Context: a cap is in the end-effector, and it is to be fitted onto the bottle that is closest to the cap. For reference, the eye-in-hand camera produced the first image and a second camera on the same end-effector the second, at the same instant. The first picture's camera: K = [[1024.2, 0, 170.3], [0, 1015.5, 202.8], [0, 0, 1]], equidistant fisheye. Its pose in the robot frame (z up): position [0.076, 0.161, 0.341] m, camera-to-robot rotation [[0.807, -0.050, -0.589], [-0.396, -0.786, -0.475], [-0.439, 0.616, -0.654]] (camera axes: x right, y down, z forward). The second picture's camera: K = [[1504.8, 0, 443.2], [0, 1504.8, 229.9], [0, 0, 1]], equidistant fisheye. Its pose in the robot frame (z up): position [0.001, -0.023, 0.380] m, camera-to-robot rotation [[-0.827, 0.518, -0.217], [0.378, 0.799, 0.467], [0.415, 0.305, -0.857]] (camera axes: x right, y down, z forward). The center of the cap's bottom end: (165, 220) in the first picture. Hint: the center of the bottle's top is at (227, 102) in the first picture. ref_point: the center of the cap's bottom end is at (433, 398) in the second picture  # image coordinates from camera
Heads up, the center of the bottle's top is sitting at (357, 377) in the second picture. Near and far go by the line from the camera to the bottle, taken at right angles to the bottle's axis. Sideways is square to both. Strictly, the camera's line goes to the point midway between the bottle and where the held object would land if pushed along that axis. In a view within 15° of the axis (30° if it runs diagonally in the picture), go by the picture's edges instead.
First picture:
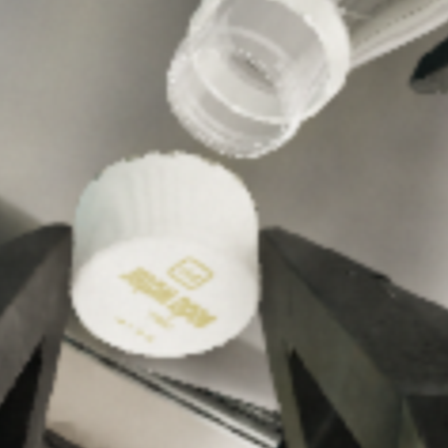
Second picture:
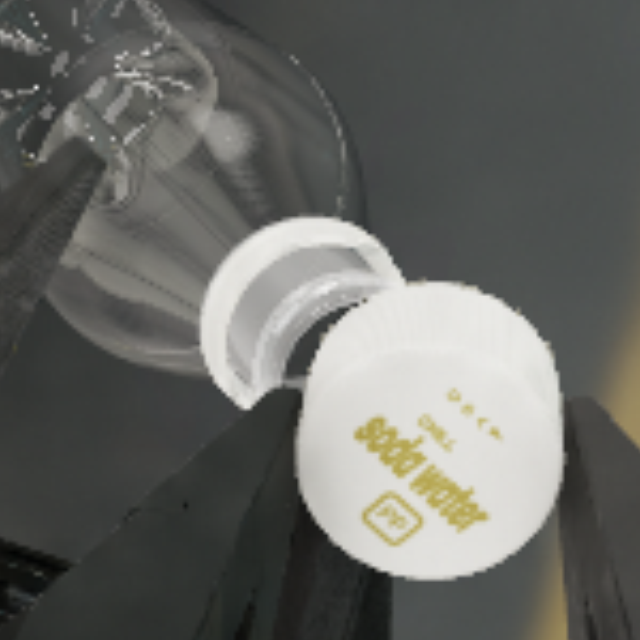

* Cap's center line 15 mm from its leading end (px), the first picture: (165, 285)
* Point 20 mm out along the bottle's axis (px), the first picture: (178, 168)
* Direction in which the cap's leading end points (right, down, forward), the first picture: [0.00, -0.68, 0.73]
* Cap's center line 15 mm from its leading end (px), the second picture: (429, 456)
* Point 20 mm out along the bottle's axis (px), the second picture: (416, 439)
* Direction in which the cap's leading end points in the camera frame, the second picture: [0.02, -0.33, 0.94]
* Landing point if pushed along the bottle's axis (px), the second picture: (357, 324)
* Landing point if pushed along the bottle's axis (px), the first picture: (225, 136)
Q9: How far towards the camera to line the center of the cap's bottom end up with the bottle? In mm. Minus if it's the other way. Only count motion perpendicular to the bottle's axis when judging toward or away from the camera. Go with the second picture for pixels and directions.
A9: -6
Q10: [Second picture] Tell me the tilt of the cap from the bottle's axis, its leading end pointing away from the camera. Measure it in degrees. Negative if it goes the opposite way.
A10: +17
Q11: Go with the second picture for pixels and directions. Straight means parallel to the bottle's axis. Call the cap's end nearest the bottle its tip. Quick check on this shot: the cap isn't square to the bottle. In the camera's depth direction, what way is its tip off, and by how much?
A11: Away from the camera, 17°
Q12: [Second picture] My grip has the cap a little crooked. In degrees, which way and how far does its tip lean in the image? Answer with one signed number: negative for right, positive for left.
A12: -20°
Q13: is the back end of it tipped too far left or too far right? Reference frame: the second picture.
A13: left
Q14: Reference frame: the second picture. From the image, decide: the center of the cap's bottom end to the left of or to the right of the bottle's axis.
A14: Right
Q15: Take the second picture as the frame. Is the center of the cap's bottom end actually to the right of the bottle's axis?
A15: Yes
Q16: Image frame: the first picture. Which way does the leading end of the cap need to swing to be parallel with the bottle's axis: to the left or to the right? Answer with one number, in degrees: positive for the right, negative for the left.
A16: +23
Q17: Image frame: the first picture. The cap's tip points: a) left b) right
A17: a
